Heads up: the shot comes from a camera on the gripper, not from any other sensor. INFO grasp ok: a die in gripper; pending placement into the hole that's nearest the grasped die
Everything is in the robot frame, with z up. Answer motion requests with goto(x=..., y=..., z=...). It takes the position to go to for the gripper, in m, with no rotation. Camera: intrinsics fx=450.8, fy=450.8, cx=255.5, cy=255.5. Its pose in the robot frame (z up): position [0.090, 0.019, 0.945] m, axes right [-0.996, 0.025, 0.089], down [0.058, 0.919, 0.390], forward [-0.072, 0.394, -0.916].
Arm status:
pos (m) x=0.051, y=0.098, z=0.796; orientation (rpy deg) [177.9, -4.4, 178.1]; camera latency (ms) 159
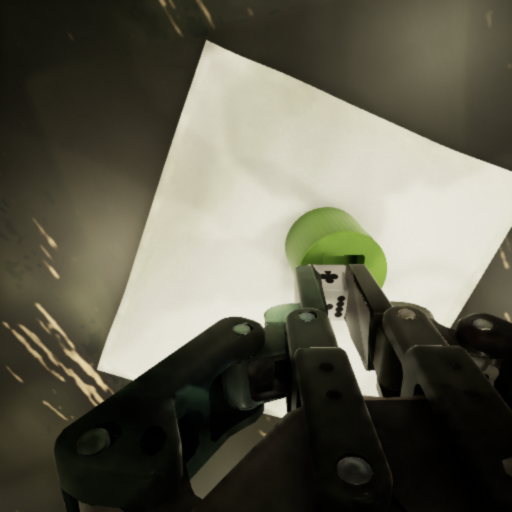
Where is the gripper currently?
x=0.051, y=0.098, z=0.796

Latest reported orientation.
[177.9, -4.4, 178.1]

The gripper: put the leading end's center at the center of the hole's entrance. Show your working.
Now at x=0.051, y=0.098, z=0.796
Move by x=-0.009, y=0.000, z=-0.003
x: 0.051 - 0.009 = 0.042
y: 0.098 + 0.000 = 0.098
z: 0.796 - 0.003 = 0.793
So: goto(x=0.042, y=0.098, z=0.793)
